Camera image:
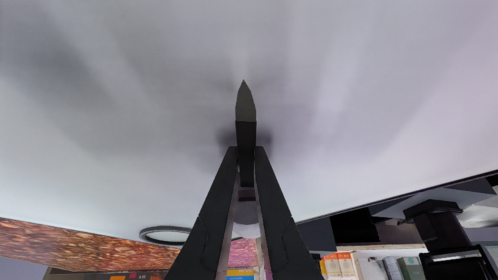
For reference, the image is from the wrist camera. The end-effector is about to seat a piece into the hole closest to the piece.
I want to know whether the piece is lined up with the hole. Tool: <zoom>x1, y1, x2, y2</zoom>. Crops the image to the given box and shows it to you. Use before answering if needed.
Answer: <zoom>200, 150, 300, 250</zoom>
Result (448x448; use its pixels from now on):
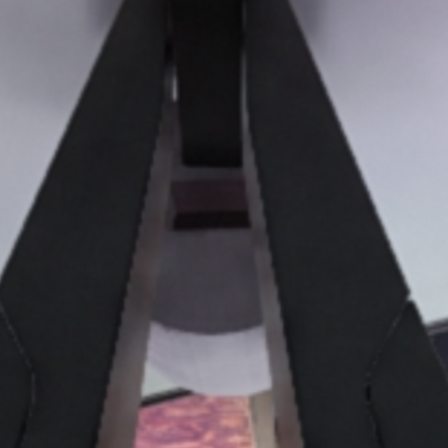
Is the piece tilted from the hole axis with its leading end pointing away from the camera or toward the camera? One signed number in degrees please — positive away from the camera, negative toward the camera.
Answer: 1
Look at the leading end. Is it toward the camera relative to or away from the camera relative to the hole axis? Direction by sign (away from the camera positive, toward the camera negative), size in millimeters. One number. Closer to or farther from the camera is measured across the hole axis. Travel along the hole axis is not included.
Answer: 4.3
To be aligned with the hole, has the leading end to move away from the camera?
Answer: no
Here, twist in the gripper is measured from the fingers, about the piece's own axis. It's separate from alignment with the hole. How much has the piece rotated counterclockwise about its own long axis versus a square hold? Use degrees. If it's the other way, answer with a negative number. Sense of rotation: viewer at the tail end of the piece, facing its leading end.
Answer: -2
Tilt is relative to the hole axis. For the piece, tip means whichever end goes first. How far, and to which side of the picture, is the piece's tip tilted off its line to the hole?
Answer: 4° to the left
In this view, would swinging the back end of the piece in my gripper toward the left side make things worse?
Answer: No
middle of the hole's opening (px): [214, 204]
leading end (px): [212, 162]
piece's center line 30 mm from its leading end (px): [210, 48]
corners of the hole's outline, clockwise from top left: [164, 181], [265, 177], [267, 227], [163, 231]
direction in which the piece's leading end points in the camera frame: [0.00, 0.59, 0.81]
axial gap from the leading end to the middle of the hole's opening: 3.8 mm
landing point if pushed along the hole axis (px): [214, 174]
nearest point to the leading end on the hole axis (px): [212, 192]
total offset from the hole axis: 4.3 mm
